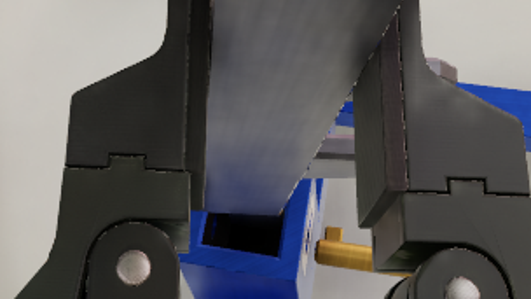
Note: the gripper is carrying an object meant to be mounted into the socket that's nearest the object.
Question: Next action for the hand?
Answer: Tilt the object's tail end 5° left and 12° farther from the camera, pivoting on its bottom. Roll it 8° clockwise, as seen from its tail end. Move the object 0.0015 m left and 0.0021 m closer to the camera. Then guide it straight in.
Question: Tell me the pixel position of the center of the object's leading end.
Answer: (241,173)
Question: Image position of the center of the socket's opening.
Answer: (245,212)
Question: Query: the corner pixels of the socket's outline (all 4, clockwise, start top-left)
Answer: (214,168), (291,180), (278,258), (198,244)
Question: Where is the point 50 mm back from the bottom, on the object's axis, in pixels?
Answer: (252,129)
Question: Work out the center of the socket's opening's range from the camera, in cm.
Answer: 28.4 cm
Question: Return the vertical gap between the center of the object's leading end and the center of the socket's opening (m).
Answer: 0.0219 m
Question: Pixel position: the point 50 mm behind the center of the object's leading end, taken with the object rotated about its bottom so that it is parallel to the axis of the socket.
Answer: (220,87)
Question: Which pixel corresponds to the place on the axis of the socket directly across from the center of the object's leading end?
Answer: (237,183)
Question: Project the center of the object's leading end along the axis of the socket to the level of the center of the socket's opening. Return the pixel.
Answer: (249,203)
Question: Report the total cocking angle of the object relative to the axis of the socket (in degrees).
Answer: 13°
